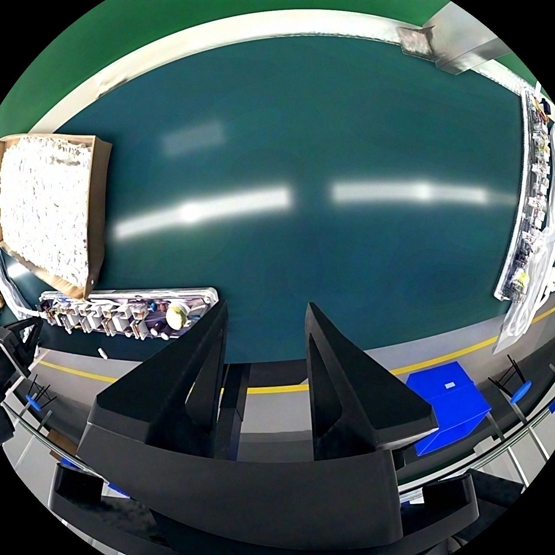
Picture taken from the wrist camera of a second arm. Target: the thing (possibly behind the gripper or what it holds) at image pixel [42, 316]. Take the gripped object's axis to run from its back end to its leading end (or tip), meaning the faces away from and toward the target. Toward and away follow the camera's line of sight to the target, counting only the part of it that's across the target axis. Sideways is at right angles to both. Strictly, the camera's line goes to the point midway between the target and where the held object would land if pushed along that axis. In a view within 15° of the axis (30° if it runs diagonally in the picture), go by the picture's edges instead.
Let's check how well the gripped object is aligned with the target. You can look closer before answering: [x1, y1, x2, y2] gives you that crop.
[0, 260, 100, 360]
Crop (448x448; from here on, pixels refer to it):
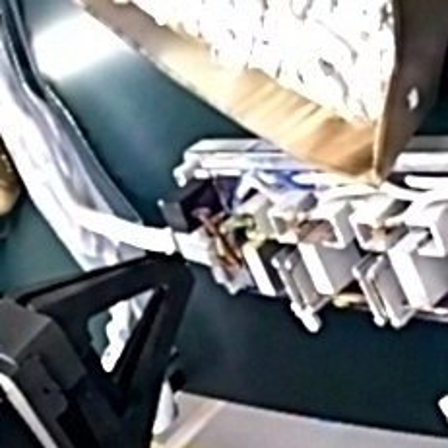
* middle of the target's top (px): [191, 254]
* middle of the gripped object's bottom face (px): [179, 252]
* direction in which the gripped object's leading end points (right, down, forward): [0.02, -0.38, 0.92]
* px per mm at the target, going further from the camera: 0.9
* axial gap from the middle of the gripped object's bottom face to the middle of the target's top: 4.5 mm
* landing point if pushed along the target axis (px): [186, 246]
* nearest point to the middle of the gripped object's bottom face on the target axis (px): [184, 260]
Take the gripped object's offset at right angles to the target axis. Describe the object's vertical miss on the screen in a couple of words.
Too far up
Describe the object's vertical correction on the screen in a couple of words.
Move it down
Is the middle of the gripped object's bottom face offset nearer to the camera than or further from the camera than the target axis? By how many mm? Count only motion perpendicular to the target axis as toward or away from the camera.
Unclear from this view: somewhere between 5.0 mm nearer and 5.0 mm further. I'd look again from closer, or from another side.
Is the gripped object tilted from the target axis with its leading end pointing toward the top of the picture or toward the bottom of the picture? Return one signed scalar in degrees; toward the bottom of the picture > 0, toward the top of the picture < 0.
1
